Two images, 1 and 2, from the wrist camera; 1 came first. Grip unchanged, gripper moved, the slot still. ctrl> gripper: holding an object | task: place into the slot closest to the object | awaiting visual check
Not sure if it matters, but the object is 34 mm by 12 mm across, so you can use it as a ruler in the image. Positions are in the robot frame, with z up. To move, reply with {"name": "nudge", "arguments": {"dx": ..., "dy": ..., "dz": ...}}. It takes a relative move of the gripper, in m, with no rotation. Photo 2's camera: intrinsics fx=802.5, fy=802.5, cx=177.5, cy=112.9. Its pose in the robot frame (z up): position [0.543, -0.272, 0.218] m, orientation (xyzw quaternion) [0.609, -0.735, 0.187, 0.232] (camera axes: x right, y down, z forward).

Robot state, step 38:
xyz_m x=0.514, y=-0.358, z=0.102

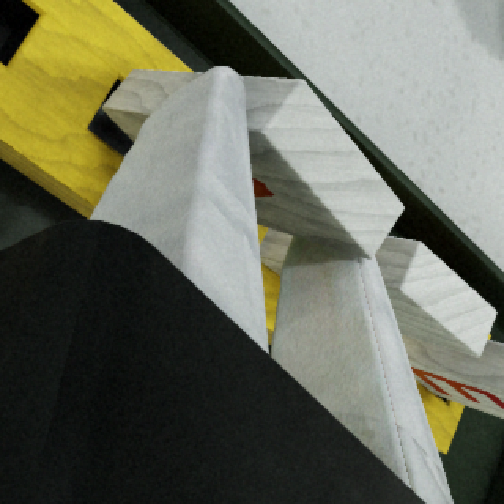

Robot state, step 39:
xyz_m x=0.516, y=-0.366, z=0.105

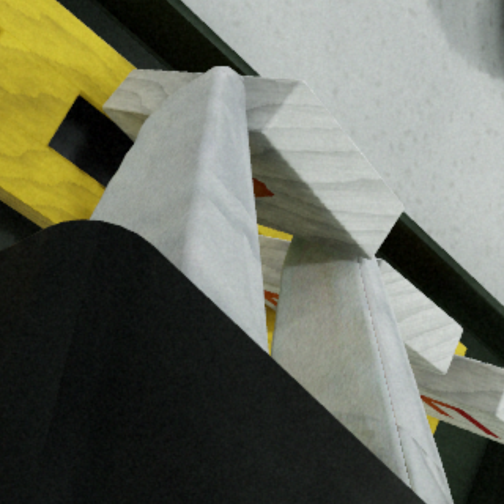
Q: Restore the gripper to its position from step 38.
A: {"name": "nudge", "arguments": {"dx": -0.002, "dy": 0.008, "dz": -0.003}}
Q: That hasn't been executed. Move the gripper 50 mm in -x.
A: {"name": "nudge", "arguments": {"dx": -0.050, "dy": 0.000, "dz": 0.000}}
